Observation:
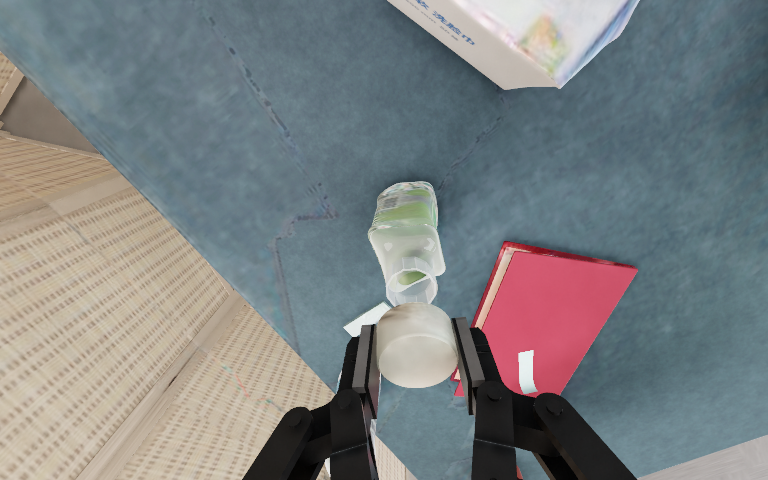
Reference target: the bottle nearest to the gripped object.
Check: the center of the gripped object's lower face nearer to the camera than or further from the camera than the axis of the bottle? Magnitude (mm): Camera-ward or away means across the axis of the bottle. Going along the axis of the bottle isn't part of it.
4 mm nearer
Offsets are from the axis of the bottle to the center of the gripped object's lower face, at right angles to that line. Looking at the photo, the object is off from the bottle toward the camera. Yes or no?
Yes
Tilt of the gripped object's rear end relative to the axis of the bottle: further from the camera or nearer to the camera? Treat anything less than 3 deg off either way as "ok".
further
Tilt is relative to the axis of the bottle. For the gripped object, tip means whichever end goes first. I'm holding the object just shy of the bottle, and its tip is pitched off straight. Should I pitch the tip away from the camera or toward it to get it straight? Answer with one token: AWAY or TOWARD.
AWAY
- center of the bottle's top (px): (411,290)
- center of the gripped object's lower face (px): (414,330)
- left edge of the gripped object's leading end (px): (376,334)
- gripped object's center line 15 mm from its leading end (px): (416,354)
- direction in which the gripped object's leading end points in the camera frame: [0.00, -0.50, 0.86]
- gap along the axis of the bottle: 43 mm
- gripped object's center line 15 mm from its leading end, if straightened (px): (416,352)
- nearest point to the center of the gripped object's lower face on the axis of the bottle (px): (416,336)
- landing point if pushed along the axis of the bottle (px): (409,285)
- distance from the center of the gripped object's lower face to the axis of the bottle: 4 mm
